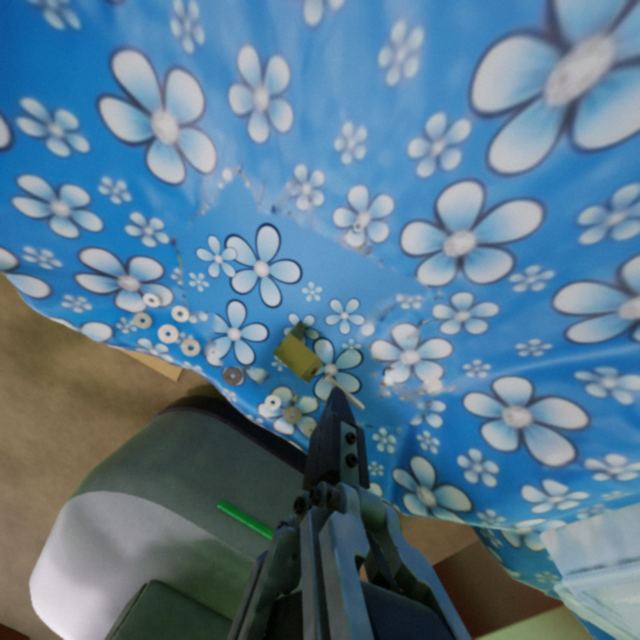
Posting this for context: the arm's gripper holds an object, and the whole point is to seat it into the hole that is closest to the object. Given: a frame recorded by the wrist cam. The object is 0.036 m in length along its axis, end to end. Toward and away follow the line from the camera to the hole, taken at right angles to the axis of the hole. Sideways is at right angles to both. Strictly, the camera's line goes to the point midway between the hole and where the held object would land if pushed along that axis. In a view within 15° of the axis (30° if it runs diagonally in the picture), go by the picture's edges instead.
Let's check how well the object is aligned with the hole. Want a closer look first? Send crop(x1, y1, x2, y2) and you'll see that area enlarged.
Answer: crop(290, 320, 390, 420)
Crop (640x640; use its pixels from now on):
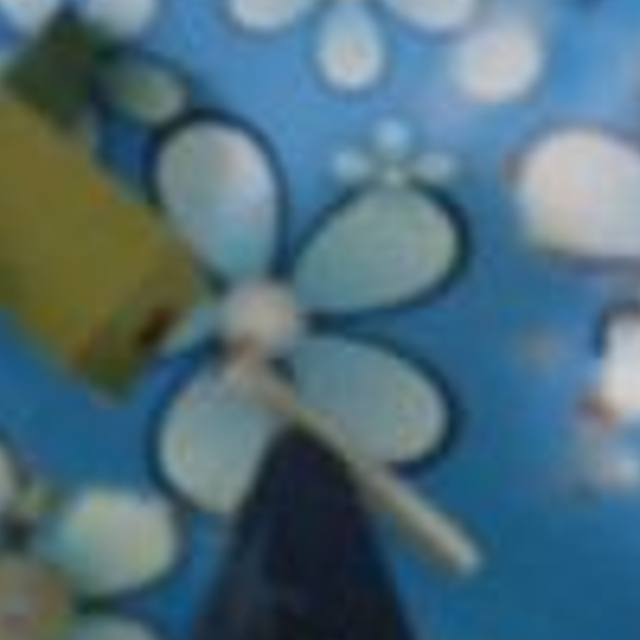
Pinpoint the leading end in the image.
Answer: (223, 353)
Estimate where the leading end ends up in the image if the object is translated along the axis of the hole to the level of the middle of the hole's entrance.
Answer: (176, 313)
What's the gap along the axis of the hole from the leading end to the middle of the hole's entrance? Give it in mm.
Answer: 7.3 mm
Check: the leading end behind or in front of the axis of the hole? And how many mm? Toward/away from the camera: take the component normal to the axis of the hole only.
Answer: Can't tell exactly from this view: somewhere between 5.0 mm in front and 6.0 mm behind. A closer look or another angle would help.
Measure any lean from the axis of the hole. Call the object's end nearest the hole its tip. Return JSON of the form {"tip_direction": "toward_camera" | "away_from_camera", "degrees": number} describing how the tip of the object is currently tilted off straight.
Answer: {"tip_direction": "toward_camera", "degrees": 16}
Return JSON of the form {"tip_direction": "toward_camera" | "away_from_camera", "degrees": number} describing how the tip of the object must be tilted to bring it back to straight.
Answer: {"tip_direction": "away_from_camera", "degrees": 16}
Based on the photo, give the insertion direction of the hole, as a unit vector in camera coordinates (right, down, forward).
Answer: [-0.74, -0.52, 0.42]
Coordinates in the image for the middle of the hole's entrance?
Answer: (161, 320)
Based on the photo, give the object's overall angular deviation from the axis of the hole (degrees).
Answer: 16°
